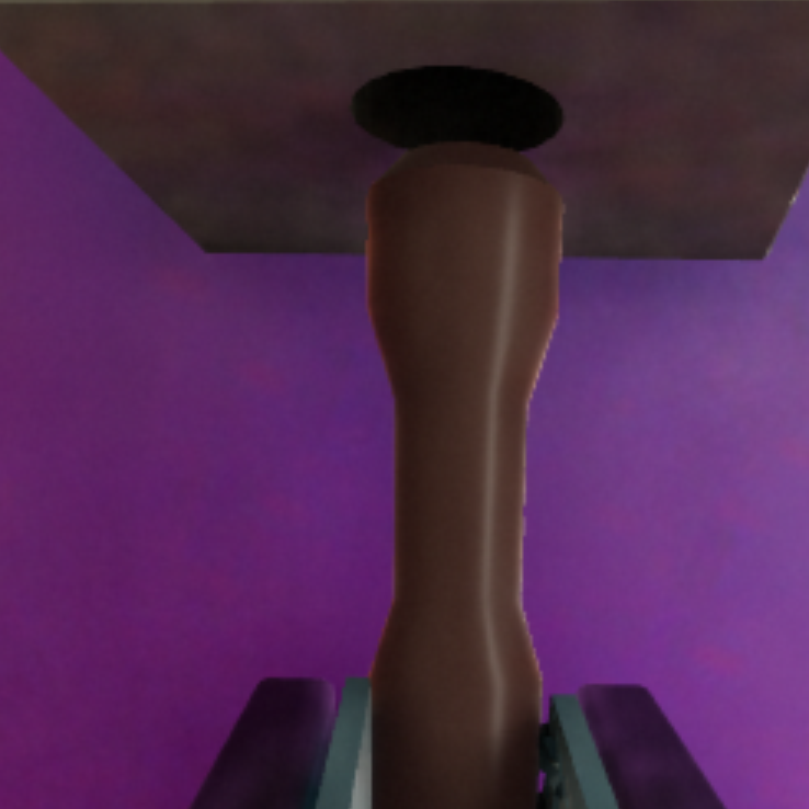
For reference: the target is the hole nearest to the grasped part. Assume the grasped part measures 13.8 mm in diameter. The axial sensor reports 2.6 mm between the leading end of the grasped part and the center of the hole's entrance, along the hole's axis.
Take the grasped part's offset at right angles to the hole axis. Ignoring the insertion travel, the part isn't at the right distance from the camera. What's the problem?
It's too far from the camera.
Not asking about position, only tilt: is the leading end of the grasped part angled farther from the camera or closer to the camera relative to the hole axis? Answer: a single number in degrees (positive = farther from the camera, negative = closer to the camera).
0
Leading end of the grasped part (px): [466, 169]
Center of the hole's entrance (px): [457, 116]
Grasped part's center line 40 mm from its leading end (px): [454, 742]
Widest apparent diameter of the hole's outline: 215 px
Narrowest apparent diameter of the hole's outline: 92 px
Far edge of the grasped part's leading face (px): [464, 201]
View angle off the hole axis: 70°
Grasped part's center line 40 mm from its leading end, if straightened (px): [449, 742]
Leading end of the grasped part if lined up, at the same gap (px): [456, 159]
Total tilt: 1°
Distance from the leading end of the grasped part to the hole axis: 2 mm
